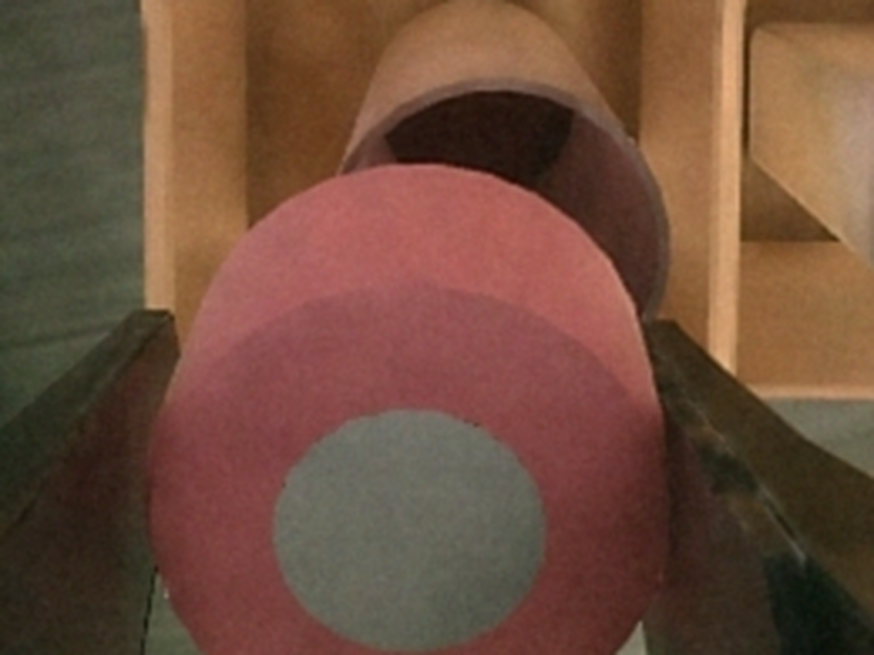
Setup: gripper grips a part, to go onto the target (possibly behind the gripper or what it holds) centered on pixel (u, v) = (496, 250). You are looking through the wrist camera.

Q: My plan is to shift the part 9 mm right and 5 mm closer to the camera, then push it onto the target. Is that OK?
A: Not yet. Tilt the part's tail end 8.6 degrees closer to the camera, pivoting on its leading end. Then make that move, and slide it straight on.
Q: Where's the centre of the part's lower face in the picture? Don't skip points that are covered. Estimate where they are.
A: (417, 380)
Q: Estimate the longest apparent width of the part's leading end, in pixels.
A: 457 px
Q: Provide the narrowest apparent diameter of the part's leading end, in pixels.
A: 415 px
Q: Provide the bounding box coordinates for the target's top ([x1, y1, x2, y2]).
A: [321, 78, 670, 421]
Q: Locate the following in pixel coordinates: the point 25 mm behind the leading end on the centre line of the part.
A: (409, 533)
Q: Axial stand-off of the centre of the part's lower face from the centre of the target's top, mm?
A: Can't tell exactly from nearly end-on: roughly 22 to 40 mm. A side view would help.
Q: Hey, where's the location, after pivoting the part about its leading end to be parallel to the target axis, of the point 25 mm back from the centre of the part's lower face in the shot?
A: (410, 489)
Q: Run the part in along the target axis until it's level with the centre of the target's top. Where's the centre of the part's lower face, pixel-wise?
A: (422, 291)
